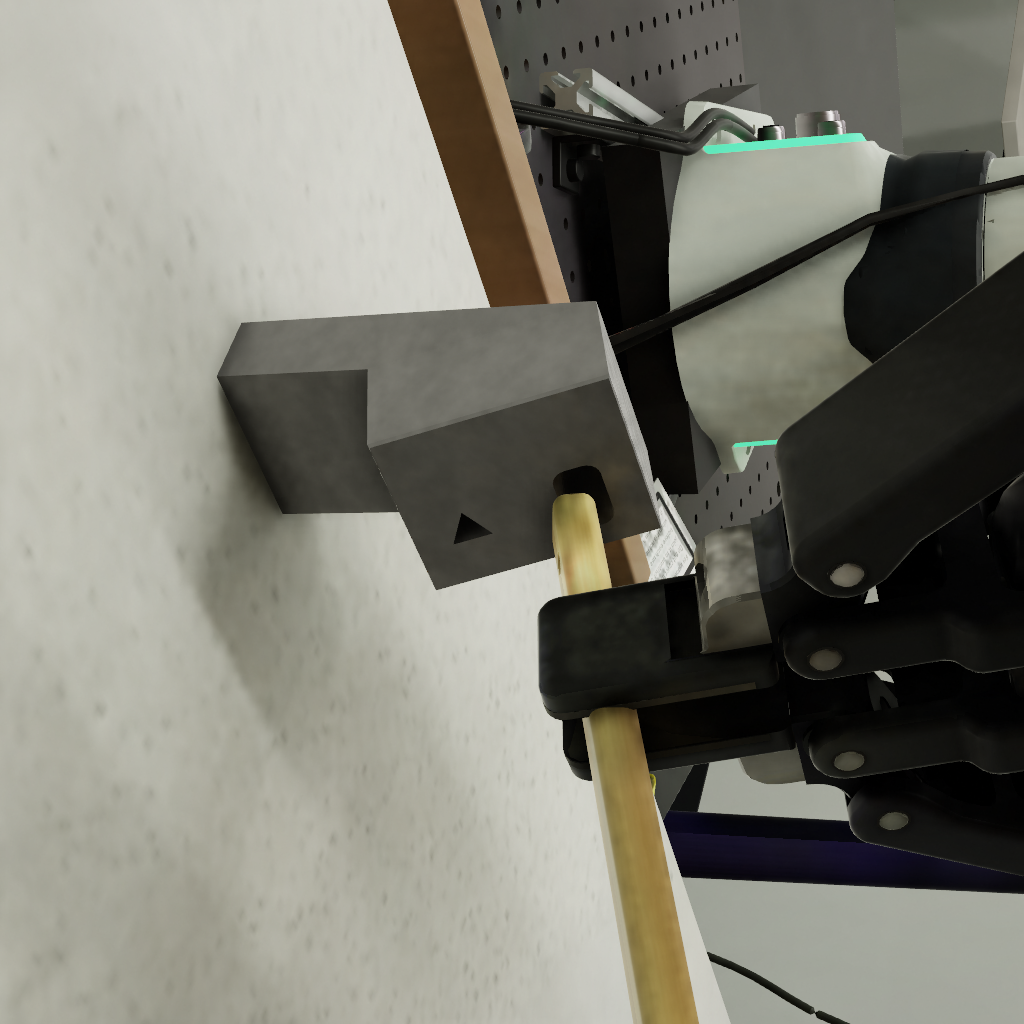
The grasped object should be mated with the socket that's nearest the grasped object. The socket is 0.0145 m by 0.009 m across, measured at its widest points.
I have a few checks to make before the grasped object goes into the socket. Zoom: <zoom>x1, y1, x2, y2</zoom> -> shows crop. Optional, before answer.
<zoom>460, 400, 640, 580</zoom>
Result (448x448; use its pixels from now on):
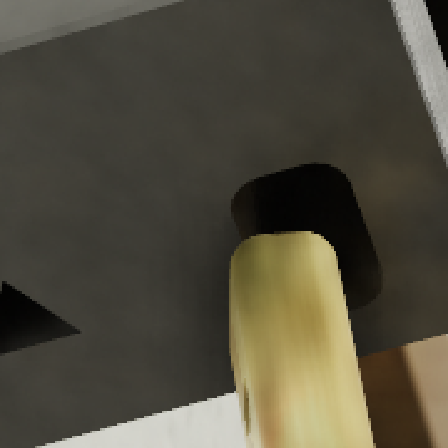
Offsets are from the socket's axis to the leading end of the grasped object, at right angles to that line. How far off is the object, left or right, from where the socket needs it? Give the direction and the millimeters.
2.5 mm left
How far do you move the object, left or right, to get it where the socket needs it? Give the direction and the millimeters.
2.5 mm right
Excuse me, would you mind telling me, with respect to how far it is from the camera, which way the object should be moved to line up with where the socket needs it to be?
Nearer the camera
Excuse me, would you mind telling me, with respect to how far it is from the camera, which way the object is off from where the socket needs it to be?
Too far from the camera
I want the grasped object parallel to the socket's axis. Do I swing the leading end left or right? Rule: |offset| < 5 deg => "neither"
neither
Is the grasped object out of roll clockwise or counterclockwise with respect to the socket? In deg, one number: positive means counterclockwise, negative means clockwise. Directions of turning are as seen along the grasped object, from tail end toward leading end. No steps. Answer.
-16.6
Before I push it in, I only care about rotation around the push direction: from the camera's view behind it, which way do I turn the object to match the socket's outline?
Counterclockwise
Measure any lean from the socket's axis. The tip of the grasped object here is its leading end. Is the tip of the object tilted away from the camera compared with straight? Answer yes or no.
no
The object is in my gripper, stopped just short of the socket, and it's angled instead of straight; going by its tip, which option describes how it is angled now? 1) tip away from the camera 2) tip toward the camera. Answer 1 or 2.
2
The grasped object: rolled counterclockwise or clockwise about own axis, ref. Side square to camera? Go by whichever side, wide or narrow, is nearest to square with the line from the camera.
Clockwise
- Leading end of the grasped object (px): [278, 282]
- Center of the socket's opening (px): [308, 243]
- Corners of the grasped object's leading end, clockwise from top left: [229, 224], [329, 216], [326, 339], [229, 346]
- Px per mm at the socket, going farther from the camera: 10.5
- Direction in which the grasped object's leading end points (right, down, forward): [-0.10, -0.67, 0.74]
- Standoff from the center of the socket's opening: 1.9 mm
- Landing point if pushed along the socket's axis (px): [276, 266]
